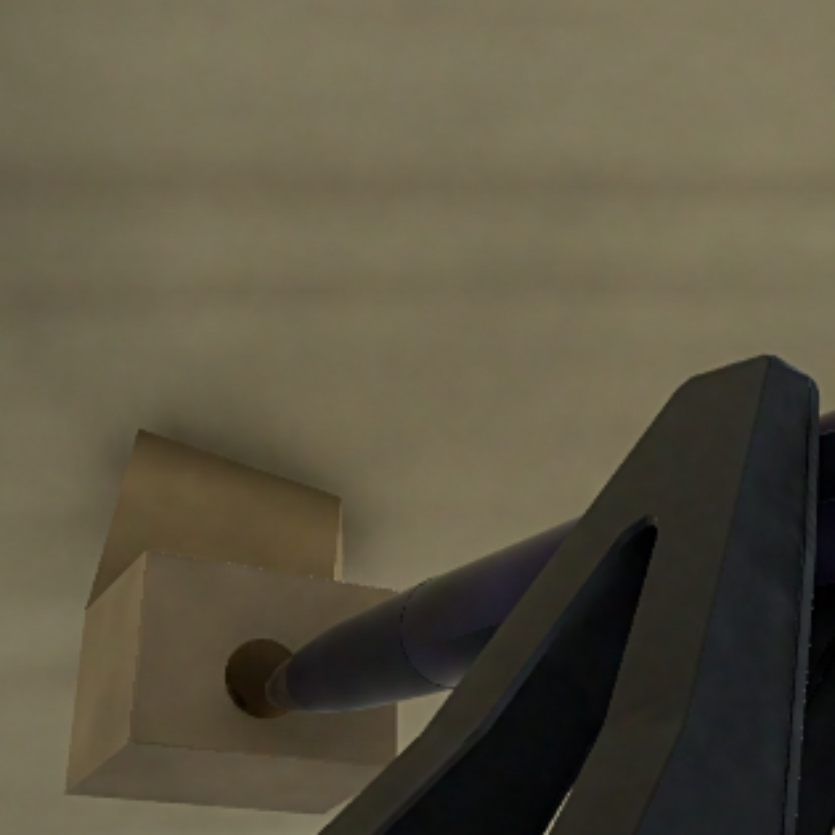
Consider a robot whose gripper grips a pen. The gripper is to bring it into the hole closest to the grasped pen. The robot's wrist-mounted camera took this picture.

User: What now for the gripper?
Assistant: Tilt the pen's tail end 10° toward the top of the picture, pivoting on its leading end. Shift the pen 2.0 mm to the left and 1.3 mm toward the top of the picture. Then slide it straight in.
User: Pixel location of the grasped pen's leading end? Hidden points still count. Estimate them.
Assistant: x=279, y=691
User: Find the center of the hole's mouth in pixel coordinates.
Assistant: x=264, y=678
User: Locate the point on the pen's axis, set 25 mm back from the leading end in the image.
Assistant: x=363, y=661
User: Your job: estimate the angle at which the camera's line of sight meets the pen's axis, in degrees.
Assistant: 23
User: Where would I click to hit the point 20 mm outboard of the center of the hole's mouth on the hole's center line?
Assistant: x=333, y=625
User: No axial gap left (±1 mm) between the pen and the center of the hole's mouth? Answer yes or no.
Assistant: yes
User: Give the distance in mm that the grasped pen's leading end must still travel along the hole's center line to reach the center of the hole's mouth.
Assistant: 0.4 mm
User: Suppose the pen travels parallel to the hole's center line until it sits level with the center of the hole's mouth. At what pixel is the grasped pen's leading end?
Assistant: x=277, y=692
